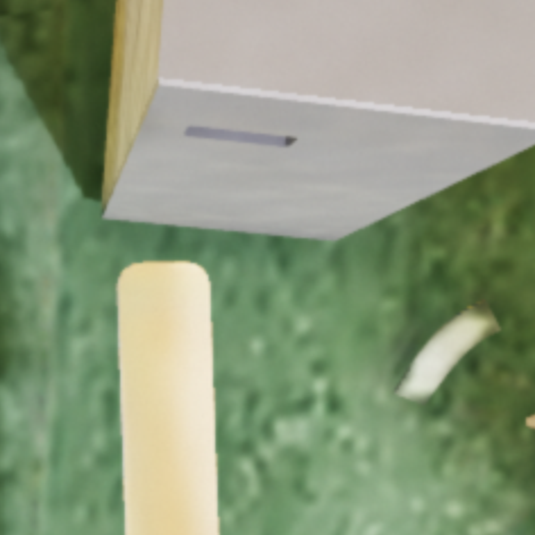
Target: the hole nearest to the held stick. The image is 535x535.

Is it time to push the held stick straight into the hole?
Not yet. Swing the held stick's back end 6.1 deg left, pivoting on its leading end. Move the held stick 8.0 mm right and 2.6 mm farther from the camera. Then push it straight in.
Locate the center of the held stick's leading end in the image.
x=162, y=263
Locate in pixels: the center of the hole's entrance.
x=239, y=136
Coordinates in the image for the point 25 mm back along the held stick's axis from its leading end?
x=169, y=476
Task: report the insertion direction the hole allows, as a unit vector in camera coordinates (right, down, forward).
[0.07, -1.00, 0.00]
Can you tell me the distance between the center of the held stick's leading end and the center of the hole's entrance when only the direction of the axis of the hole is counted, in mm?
16.1 mm
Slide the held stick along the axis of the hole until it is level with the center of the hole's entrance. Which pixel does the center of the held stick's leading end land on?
x=172, y=126
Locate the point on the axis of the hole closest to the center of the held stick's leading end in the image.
x=230, y=270
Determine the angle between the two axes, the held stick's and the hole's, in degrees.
6.1 deg
